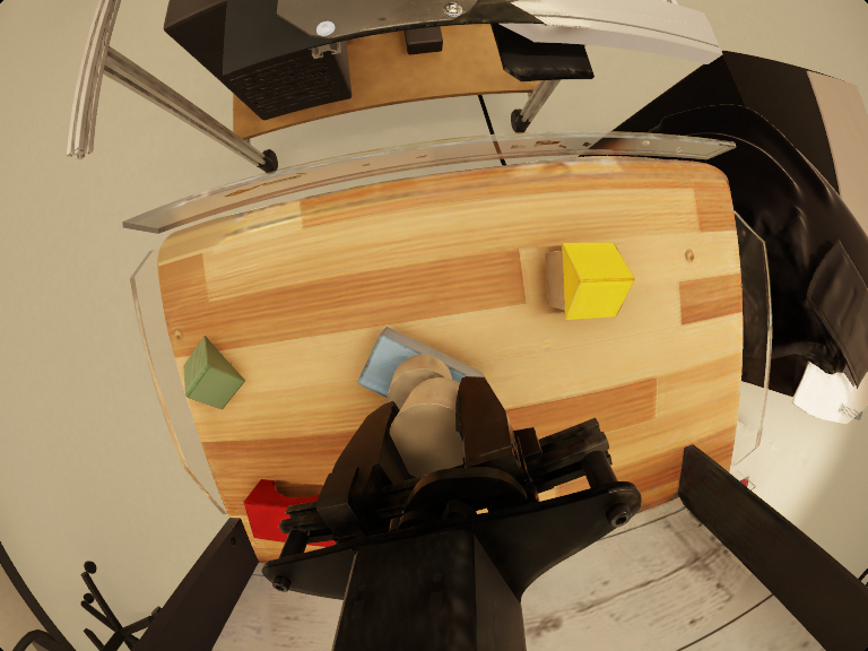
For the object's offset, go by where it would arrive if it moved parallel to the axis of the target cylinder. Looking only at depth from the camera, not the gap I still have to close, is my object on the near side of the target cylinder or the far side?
It's on the far side.

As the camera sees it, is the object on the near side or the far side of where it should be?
the far side

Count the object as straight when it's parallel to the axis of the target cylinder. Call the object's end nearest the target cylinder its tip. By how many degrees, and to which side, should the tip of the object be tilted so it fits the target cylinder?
9° to the left

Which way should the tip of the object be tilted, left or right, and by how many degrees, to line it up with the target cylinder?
Left, 9 degrees

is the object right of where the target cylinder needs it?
yes

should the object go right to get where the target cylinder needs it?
no

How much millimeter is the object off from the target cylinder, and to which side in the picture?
7.7 mm to the right
